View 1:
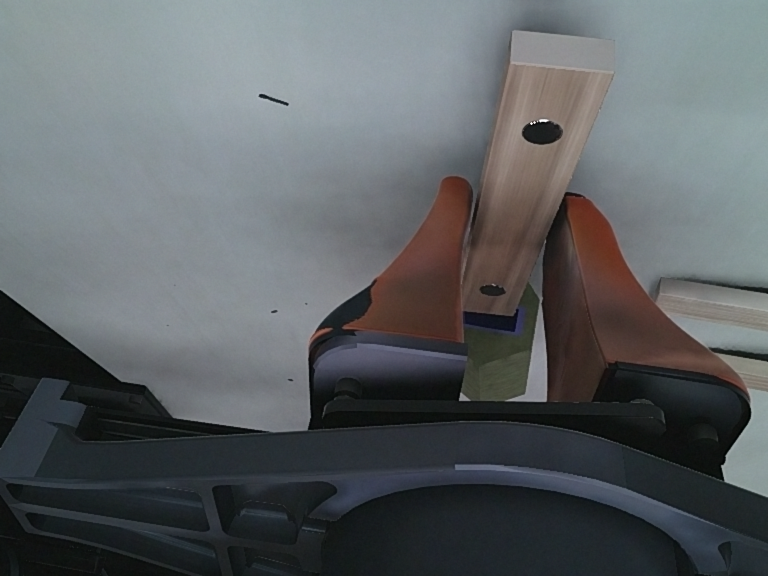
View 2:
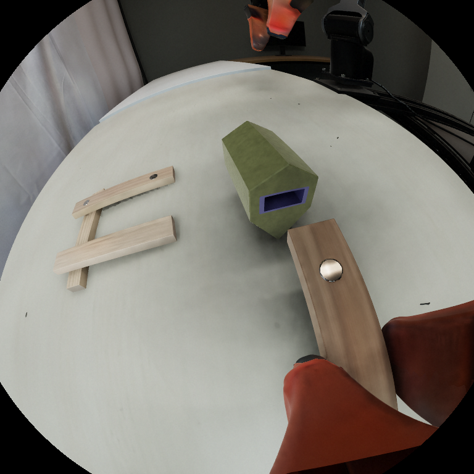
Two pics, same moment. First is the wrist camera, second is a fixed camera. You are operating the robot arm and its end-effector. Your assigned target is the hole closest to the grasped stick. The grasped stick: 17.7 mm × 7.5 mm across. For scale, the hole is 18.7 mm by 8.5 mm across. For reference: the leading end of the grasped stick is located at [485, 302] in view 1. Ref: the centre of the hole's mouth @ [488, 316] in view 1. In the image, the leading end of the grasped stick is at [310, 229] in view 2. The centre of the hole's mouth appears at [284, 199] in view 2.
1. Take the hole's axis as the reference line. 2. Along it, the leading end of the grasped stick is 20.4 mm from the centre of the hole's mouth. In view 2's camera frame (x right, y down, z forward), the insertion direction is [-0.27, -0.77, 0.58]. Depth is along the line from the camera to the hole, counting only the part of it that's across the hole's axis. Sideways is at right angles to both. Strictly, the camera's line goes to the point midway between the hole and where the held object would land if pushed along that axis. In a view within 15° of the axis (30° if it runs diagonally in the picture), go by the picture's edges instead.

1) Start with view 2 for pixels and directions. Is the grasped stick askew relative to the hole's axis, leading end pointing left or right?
right

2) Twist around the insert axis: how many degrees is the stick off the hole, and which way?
6.3°, counterclockwise

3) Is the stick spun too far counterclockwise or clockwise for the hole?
Counterclockwise

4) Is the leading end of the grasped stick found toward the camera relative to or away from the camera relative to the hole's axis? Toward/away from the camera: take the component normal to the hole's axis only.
toward

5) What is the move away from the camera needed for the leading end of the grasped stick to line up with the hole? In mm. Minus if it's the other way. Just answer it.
+4

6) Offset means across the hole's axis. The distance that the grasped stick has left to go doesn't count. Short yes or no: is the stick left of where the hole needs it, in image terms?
No

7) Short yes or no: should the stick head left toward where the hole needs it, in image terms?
Yes
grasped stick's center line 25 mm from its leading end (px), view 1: [496, 267]
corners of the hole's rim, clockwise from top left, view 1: [463, 300], [518, 309], [514, 332], [458, 323]
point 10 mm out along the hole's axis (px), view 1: [488, 304]
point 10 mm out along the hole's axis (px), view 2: [295, 216]
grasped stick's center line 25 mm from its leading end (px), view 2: [336, 296]
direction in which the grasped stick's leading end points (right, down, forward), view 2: [-0.15, -0.80, 0.58]
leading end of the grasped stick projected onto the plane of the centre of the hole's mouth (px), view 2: [286, 192]
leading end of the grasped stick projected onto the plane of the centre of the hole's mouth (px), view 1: [485, 327]

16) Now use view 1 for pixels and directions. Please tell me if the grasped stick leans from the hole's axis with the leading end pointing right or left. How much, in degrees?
7.1° left

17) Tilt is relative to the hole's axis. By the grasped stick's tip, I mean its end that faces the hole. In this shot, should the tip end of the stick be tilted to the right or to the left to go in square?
It should be tilted to the right.
